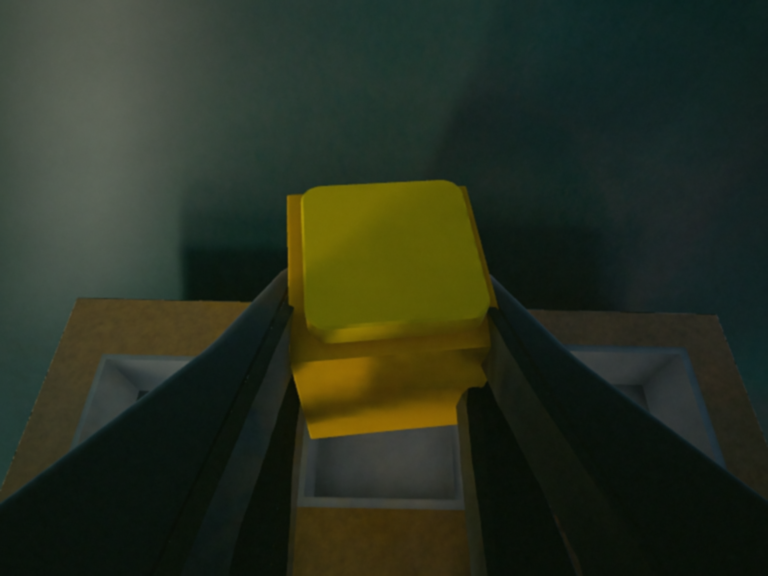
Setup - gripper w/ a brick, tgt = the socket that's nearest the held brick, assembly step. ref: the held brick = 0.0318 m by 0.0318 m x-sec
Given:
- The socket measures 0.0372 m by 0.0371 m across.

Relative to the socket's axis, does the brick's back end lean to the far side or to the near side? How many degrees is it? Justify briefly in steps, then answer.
If it were straight, the brick would be seen about 24° from end-on
It's seen about 24° from end-on
Its back end leans 24 - 24 = 0°
=> 0°
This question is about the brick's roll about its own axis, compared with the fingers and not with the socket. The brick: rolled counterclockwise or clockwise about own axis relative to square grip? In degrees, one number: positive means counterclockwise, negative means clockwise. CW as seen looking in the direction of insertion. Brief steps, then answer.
Across its leading end, its midline runs from [308, 367] to [448, 355]
Square in the fingers, that would run from [308, 359] to [449, 363]
So it's rolled about 7° counterclockwise
=> 7
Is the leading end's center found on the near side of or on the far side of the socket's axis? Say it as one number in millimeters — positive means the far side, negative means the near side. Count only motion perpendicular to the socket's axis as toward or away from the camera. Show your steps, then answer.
Leading end at [379, 361], socket at [388, 416]
Gap along the axis ≈ 15.2 mm
Pushed straight in, it lands at [378, 386]
Its miss has a component of 29.3 px to the far side
Scale that way ≈ 3.92 px/mm
Offset = 29.3 / 3.92 = 7.5 mm
=> 7.5
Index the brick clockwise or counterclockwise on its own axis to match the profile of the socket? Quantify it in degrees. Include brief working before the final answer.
Across its leading end, its midline runs from [308, 367] to [448, 355]
Matched to the socket, that would run from [308, 358] to [449, 363]
So it's rolled about 7° counterclockwise
=> Clockwise, 7°
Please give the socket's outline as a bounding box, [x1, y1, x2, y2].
[303, 344, 470, 500]
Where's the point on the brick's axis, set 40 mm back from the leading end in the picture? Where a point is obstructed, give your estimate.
[389, 258]
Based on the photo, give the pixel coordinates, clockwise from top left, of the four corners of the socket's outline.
[317, 344], [459, 348], [470, 500], [303, 496]
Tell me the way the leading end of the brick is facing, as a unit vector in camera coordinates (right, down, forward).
[-0.05, 0.53, 0.85]
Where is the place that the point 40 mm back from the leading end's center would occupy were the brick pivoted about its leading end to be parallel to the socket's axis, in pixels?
[384, 256]
